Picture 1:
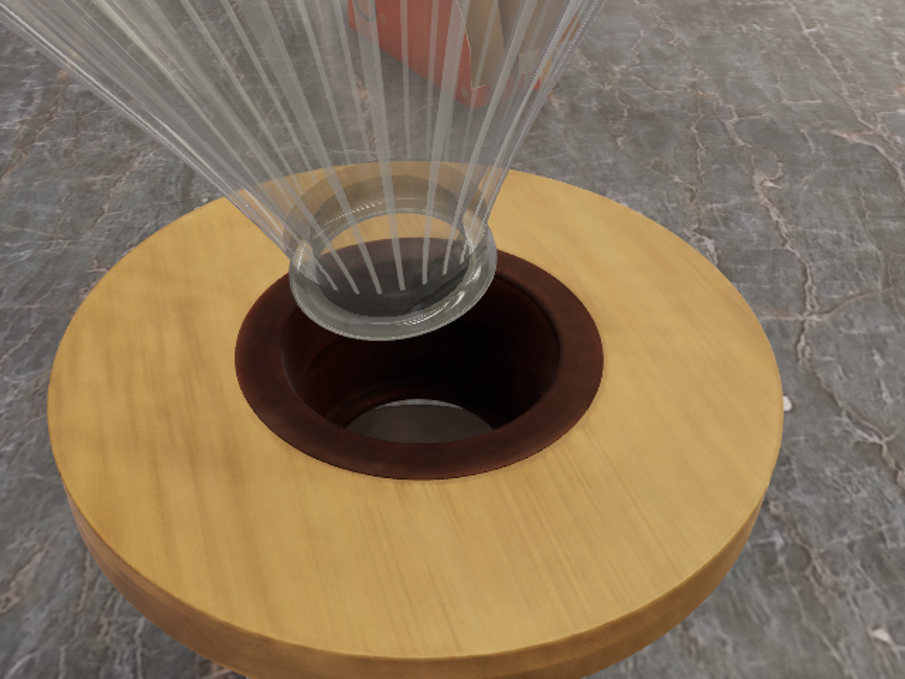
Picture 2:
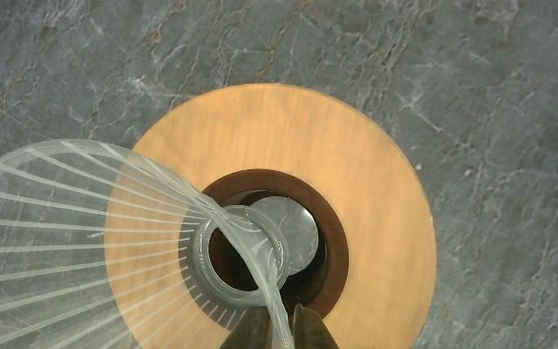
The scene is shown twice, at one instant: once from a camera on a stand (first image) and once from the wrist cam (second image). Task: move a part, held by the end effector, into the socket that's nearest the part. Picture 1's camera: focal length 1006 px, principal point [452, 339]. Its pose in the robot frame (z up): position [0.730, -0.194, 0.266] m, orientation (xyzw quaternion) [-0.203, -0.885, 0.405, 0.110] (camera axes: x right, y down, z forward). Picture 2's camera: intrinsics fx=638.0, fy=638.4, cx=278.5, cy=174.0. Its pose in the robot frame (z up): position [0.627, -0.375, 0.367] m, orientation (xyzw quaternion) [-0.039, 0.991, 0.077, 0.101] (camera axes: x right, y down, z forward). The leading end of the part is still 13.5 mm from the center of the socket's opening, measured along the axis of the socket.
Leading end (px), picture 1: [393, 267]
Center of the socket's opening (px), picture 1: [420, 341]
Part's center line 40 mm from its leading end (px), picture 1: [351, 48]
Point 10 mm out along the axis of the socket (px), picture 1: [420, 294]
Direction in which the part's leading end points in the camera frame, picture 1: [0.10, 0.67, 0.73]
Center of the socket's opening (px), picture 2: [260, 255]
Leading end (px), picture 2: [243, 253]
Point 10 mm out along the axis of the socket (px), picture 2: [253, 263]
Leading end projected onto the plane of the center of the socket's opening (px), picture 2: [253, 243]
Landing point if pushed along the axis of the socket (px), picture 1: [394, 331]
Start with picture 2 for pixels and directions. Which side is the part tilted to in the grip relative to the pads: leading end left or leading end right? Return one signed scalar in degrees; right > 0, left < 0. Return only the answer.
+20.2
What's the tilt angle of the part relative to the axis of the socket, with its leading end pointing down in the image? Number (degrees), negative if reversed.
-2.4
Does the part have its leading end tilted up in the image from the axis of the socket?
Yes
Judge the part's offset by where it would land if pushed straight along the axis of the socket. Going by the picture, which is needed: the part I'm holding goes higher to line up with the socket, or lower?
lower
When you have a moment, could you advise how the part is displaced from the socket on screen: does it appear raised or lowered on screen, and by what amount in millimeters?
Raised, 4.3 mm
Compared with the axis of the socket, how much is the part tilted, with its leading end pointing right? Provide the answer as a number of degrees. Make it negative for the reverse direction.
+9.9
